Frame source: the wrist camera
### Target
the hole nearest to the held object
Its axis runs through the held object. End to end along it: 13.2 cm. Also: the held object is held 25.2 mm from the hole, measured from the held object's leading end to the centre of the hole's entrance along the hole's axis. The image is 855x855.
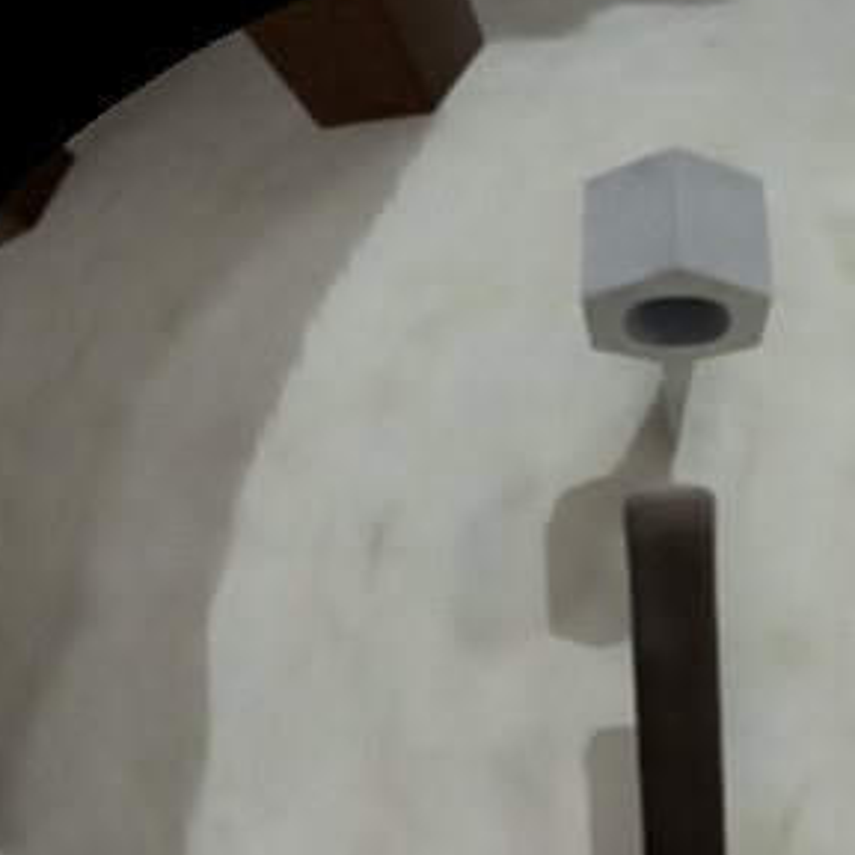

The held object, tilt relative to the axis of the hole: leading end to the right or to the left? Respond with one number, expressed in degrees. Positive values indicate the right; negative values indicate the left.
-1
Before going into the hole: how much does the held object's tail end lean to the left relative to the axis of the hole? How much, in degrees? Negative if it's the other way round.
-1
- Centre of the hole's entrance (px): (676, 322)
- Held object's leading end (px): (668, 492)
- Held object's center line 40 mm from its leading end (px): (682, 812)
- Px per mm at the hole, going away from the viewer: 3.7
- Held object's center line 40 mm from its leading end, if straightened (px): (678, 813)
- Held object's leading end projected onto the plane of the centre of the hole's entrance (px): (664, 323)
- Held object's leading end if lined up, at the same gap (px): (682, 491)
